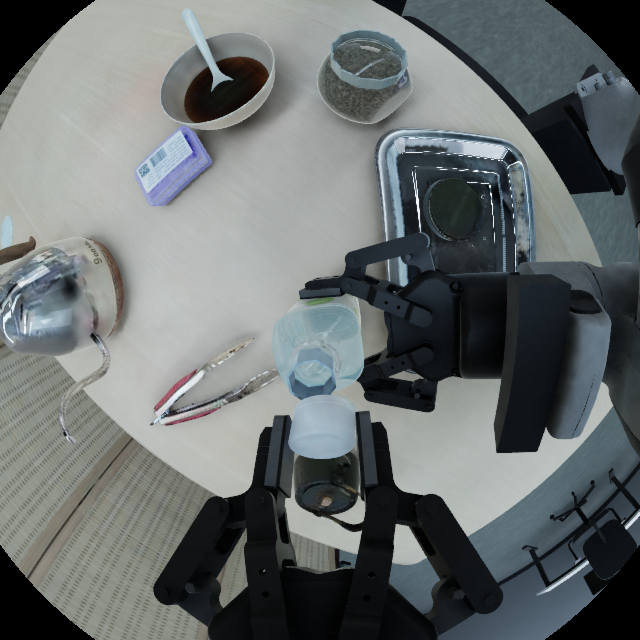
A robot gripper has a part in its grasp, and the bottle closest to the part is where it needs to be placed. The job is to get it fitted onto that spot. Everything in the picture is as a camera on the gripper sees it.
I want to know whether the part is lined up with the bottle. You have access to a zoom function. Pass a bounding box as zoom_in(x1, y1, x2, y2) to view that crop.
zoom_in(250, 330, 380, 460)
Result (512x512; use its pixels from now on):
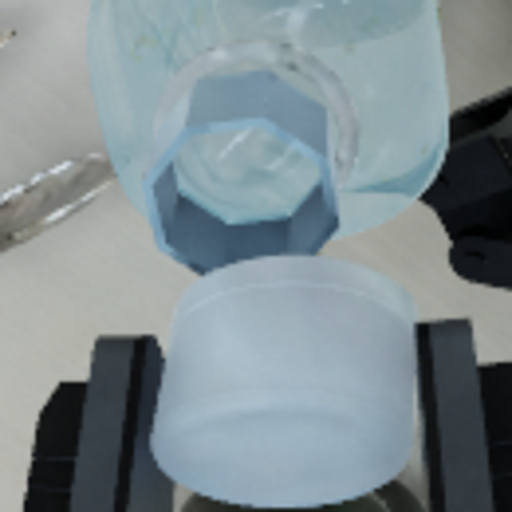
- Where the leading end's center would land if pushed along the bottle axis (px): (296, 273)
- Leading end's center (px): (295, 324)
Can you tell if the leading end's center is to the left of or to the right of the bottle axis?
Right
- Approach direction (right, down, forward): [0.03, -0.28, 0.96]
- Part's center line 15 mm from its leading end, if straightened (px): (294, 397)
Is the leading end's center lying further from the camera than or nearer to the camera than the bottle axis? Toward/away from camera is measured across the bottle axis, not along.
Further
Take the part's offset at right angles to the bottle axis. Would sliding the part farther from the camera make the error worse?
Yes
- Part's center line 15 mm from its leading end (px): (294, 425)
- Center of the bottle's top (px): (241, 205)
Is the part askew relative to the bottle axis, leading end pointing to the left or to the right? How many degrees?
1.7° left
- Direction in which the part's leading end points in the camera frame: [0.02, -0.62, 0.79]
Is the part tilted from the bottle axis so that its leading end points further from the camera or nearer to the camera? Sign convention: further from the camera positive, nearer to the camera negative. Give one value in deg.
-21.7
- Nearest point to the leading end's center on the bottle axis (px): (235, 253)
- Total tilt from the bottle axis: 21.7°
